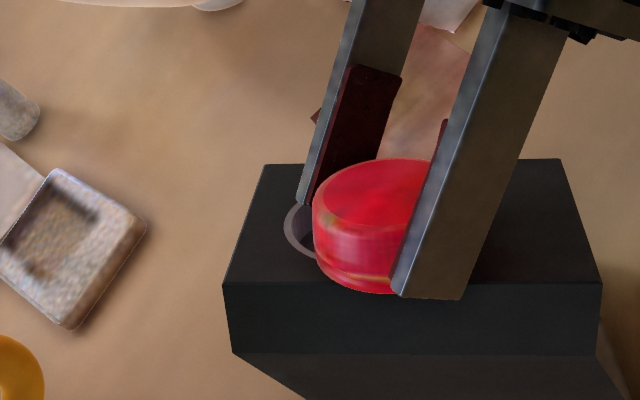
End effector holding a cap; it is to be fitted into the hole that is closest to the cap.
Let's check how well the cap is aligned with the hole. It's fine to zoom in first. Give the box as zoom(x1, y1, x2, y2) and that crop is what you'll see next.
zoom(180, 20, 560, 400)
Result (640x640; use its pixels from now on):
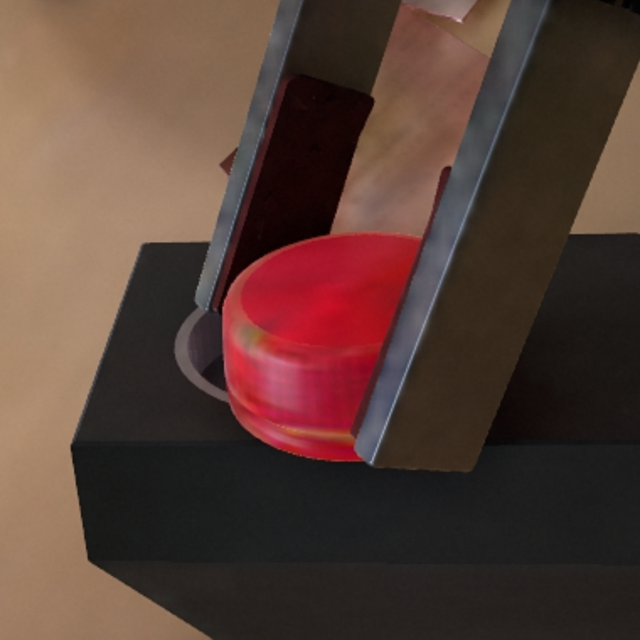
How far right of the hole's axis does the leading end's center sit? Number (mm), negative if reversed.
7
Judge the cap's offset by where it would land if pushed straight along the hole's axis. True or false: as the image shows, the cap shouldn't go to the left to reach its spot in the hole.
False
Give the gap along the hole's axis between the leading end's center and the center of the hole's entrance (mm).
1 mm
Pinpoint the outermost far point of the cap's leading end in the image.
(355, 315)
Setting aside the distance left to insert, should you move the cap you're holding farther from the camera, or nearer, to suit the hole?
Farther
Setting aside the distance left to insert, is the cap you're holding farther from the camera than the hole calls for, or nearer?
Nearer
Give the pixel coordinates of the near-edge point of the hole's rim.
(316, 407)
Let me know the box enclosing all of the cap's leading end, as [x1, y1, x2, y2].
[229, 314, 495, 463]
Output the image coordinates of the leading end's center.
(360, 382)
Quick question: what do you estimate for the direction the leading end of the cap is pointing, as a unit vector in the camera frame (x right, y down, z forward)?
[0.12, 0.86, 0.49]
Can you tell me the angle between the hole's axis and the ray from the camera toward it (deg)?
59.7°
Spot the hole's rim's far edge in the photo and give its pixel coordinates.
(314, 276)
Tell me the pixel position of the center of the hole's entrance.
(315, 336)
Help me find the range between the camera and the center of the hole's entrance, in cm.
23.4 cm
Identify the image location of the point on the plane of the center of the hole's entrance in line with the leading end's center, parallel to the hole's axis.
(360, 388)
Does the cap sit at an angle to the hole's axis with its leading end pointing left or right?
Right
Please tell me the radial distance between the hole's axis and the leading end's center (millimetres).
18 mm
